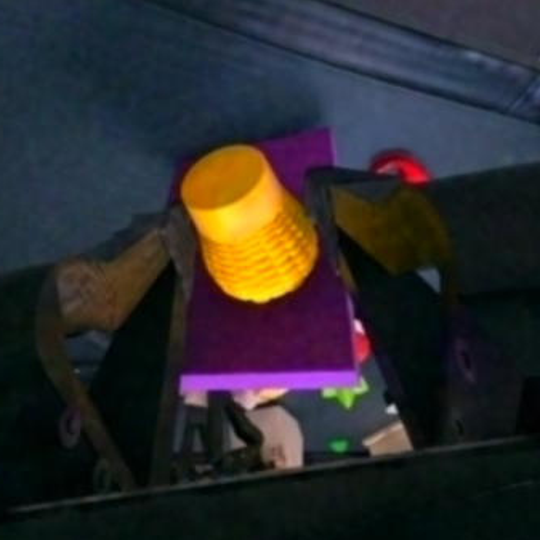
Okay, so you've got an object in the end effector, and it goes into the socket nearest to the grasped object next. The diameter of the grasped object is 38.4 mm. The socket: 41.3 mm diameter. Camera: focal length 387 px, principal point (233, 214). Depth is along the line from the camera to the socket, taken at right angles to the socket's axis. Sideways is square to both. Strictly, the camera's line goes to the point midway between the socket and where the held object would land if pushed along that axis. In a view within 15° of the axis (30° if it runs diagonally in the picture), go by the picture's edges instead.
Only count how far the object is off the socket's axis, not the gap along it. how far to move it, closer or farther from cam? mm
farther, 11 mm
